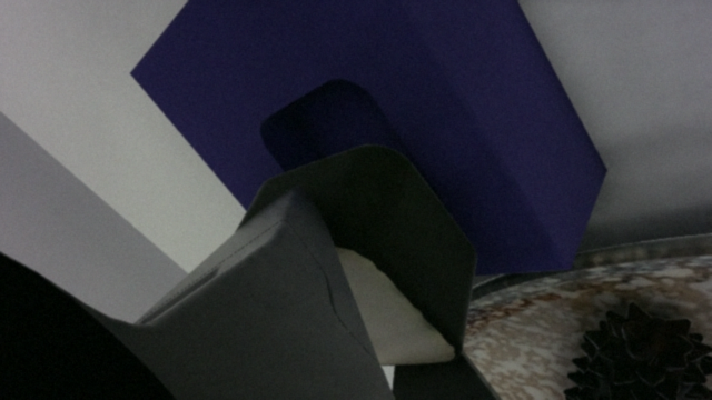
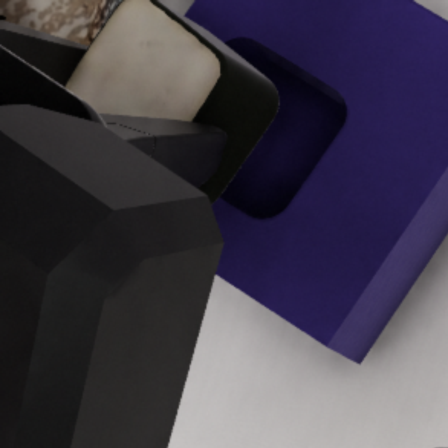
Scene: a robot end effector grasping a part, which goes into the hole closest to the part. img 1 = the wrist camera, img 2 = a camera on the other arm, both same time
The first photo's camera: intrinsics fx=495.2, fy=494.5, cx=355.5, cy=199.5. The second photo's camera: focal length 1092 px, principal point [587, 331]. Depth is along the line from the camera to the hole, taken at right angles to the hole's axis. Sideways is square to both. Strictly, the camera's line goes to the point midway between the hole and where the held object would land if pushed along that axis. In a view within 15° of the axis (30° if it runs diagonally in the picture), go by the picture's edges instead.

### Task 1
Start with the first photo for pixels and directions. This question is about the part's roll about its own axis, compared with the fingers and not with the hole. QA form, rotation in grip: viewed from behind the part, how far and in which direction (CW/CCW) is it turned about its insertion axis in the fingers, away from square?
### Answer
6° CW

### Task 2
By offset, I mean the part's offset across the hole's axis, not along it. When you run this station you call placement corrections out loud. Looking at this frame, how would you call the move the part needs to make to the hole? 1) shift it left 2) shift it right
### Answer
1

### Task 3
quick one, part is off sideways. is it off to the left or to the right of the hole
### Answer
to the right

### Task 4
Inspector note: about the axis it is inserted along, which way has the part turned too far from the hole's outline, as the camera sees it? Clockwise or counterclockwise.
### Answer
clockwise

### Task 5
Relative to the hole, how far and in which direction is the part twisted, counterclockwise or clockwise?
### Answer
It's twisted 6° clockwise.

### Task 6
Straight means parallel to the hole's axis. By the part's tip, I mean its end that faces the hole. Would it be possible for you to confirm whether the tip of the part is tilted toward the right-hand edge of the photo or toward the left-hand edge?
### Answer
It is tilted toward the left-hand edge.

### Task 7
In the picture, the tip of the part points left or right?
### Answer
left

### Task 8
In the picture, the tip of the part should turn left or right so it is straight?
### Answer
right
